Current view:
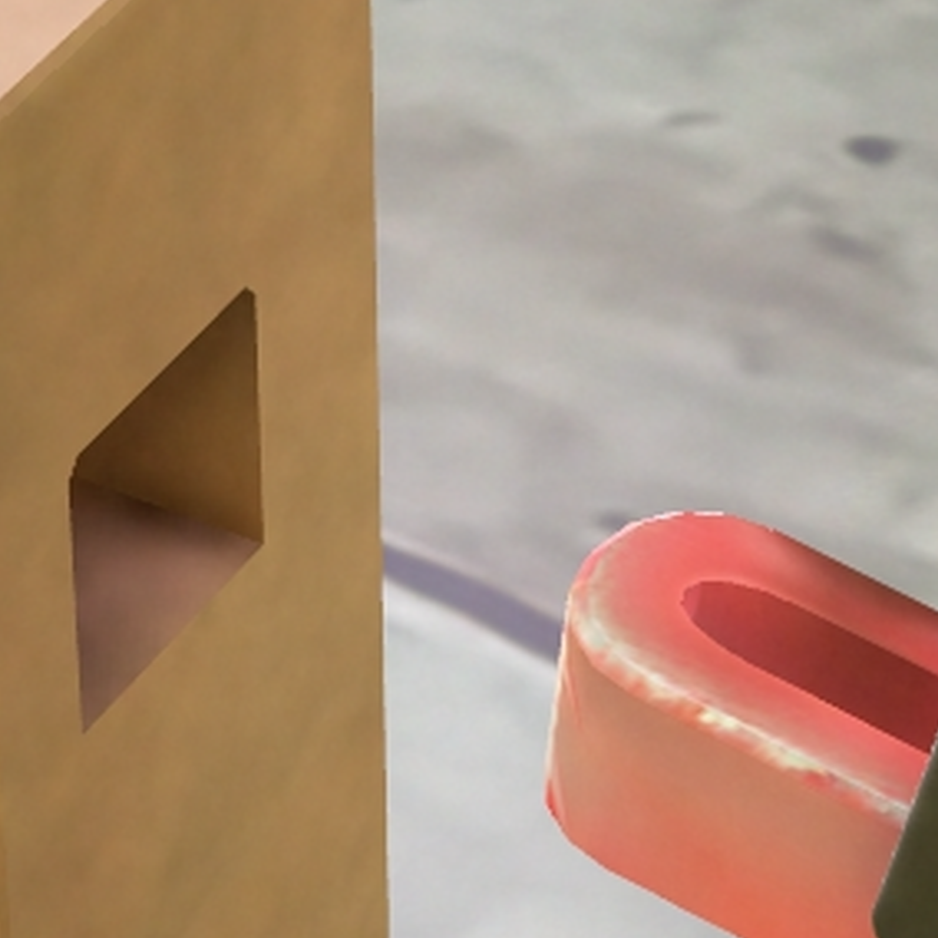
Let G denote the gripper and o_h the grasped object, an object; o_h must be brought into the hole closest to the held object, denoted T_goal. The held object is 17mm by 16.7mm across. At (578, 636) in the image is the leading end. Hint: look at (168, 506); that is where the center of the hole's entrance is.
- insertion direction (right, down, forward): [-0.88, -0.32, 0.36]
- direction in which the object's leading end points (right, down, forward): [-0.85, -0.44, 0.28]
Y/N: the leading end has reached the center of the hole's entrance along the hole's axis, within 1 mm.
no
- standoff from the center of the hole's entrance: 30 mm
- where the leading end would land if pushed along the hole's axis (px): (166, 487)
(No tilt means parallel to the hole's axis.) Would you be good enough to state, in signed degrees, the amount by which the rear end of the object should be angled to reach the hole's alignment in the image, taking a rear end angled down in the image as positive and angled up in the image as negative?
-7°
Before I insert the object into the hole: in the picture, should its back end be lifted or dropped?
Lifted
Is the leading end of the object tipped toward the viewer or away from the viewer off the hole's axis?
toward
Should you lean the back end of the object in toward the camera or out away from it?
toward
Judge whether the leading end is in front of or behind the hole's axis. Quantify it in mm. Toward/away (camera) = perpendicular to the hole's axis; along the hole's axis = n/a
in front, 1 mm
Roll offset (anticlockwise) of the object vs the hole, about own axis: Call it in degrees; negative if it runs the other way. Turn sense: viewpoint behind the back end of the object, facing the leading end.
+3
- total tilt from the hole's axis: 8°
